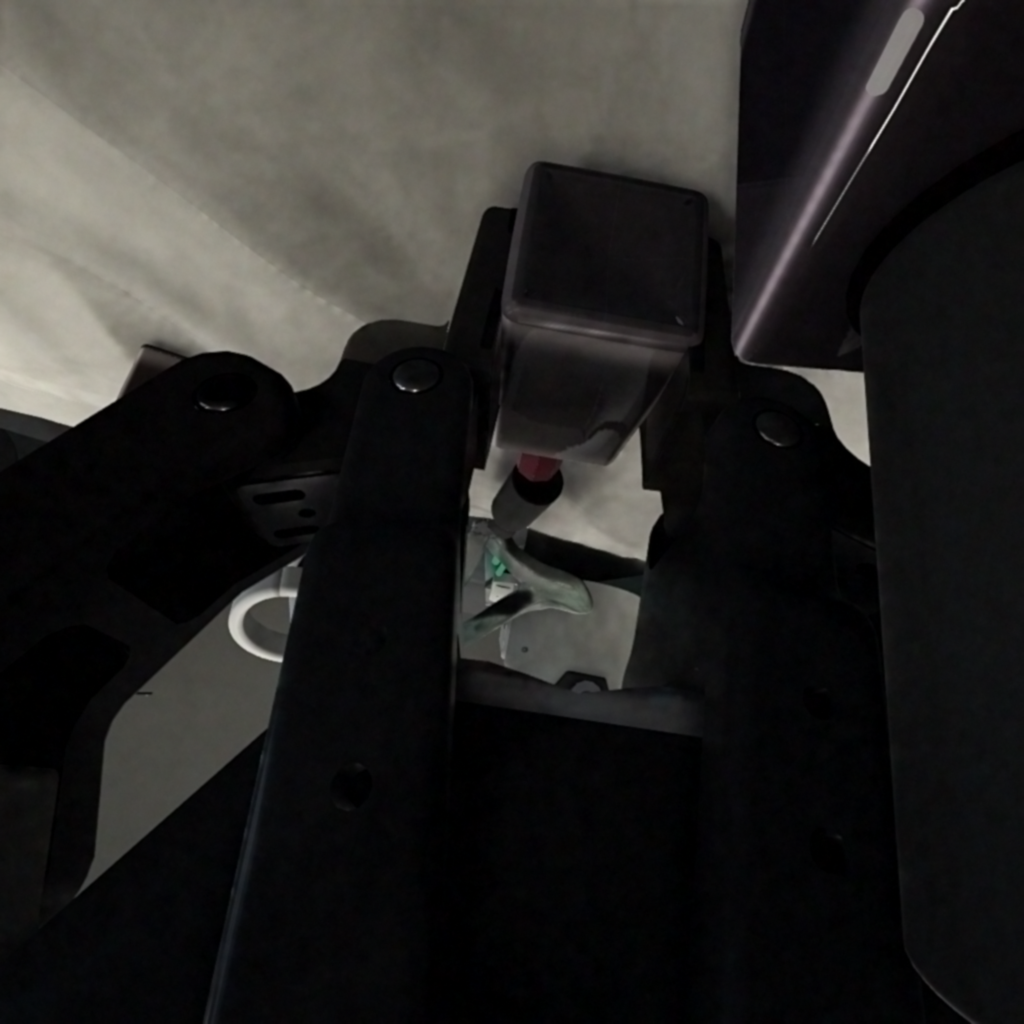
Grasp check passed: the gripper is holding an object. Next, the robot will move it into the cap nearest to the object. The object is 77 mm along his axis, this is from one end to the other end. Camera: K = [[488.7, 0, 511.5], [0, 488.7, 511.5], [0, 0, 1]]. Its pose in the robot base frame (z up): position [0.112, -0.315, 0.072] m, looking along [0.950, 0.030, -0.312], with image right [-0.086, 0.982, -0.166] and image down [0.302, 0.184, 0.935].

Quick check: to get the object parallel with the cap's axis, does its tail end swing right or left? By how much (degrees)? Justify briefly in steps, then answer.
Leading end at (537, 461)
50 mm back along its center line: (573, 360)
If it were straight, that would be at (611, 364)
The difference has a component of 37.3 px left
At about 5.02 px/mm, that's 37.3 / 5.02 = 7.4 mm
Its tail end leans asin(7.4 / 50) = 9° that way, so its leading end points right
Answer: right, 9 degrees

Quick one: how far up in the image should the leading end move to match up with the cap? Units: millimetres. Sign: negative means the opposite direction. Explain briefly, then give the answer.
Leading end at (537, 461), cap at (538, 479)
Gap along the axis ≈ 13.0 mm
Pushed straight in, it lands at (526, 476)
Its miss has a component of 1.7 px up in the image
Scale that way ≈ 3.03 px/mm
Offset = 1.7 / 3.03 = 0.6 mm
Answer: -0.6

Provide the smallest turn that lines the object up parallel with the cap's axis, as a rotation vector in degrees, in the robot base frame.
[0, -1, -8]

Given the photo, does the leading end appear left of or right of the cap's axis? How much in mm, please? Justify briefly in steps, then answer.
Leading end at (537, 461), cap at (538, 479)
Gap along the axis ≈ 13.0 mm
Pushed straight in, it lands at (526, 476)
Its miss has a component of 12.0 px left
Scale that way ≈ 3.11 px/mm
Offset = 12.0 / 3.11 = 3.9 mm
Answer: left, 3.9 mm

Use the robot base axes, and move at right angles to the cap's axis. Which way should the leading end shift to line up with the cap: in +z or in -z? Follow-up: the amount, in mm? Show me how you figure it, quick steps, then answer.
Move right ≈ 3.9 mm, along [0.15, 0.97, -0.17]
Move down in the image ≈ 0.6 mm, along [0.03, 0.17, 0.99]
z: 3.9 × -0.17 + 0.6 × 0.99 = -0.1 mm
Answer: -z, 0.1 mm

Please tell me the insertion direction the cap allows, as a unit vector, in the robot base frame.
[0.99, -0.15, 0.00]

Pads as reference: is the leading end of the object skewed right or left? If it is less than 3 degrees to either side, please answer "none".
none

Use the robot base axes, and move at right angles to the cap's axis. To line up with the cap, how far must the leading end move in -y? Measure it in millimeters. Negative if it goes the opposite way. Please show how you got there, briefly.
Move right ≈ 3.9 mm, along [0.15, 0.97, -0.17]
Move down in the image ≈ 0.6 mm, along [0.03, 0.17, 0.99]
y: 3.9 × 0.97 + 0.6 × 0.17 = 3.9 mm
Answer: -3.9

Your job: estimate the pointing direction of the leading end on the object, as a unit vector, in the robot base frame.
[1.00, 0.00, -0.02]
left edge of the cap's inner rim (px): (515, 477)
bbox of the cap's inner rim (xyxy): [515, 458, 559, 501]
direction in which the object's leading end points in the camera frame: [-0.08, 0.28, 0.96]
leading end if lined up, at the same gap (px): (550, 464)
